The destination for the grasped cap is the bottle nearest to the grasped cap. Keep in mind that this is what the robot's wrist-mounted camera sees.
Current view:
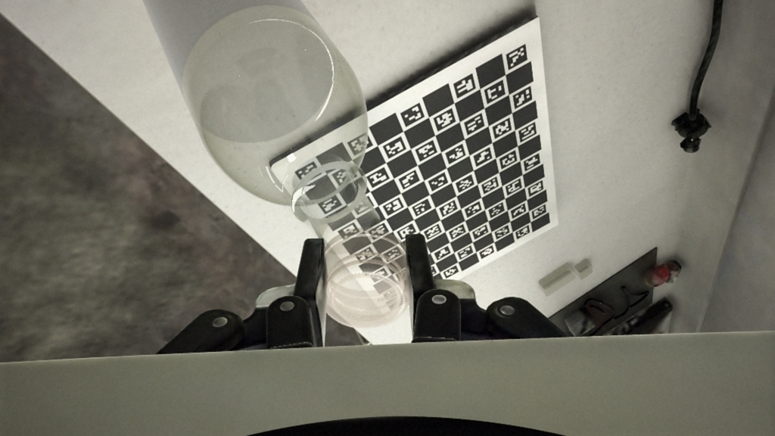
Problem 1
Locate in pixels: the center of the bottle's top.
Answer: (331, 198)

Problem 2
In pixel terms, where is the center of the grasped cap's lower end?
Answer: (365, 260)

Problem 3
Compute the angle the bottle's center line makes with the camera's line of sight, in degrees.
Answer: 50°

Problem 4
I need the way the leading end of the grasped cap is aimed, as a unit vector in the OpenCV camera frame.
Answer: [-0.04, -0.63, 0.77]

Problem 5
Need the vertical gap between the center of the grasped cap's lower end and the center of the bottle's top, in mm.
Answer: 30.4 mm

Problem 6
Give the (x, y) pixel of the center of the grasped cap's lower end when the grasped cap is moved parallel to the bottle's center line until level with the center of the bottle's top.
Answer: (332, 203)

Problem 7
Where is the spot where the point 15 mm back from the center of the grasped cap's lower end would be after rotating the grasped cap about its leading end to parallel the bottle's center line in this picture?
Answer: (383, 292)

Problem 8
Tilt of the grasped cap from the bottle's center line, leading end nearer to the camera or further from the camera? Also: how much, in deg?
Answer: further, 17°

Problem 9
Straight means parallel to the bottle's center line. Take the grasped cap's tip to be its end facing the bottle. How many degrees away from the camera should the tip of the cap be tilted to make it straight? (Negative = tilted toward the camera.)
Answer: -17°

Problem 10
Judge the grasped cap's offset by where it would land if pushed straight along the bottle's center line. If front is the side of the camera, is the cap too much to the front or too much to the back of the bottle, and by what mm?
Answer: Too much to the back, 3.2 mm.

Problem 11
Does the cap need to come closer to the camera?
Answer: Yes.

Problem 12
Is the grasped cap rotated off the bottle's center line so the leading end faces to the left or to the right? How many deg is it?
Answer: right, 20°

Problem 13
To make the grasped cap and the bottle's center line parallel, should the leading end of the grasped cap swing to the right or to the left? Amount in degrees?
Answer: left, 20°
